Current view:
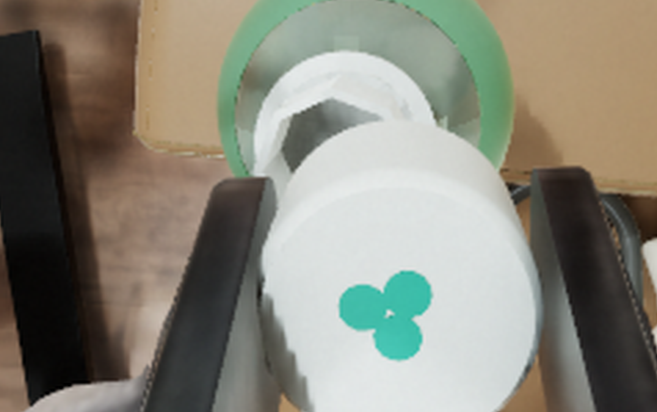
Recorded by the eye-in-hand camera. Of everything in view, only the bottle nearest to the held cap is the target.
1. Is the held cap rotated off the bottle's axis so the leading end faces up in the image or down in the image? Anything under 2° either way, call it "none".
up

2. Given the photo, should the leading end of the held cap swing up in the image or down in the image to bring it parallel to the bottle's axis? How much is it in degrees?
down, 5.7°

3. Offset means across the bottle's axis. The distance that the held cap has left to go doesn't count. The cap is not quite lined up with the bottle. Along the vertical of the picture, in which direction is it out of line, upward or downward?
Downward

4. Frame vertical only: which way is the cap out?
Toward the bottom

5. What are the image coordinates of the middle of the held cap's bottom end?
(396, 238)

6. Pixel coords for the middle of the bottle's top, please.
(333, 169)

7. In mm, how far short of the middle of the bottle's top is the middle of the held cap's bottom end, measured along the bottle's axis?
Can't tell exactly when looking along the axis: roughly 18 to 31 mm. A look from the side would settle it.

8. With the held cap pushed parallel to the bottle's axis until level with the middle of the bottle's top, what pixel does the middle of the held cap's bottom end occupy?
(399, 191)

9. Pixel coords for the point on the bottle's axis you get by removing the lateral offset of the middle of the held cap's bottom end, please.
(316, 210)

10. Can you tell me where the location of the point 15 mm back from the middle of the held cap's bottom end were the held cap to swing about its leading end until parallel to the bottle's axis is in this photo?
(393, 285)
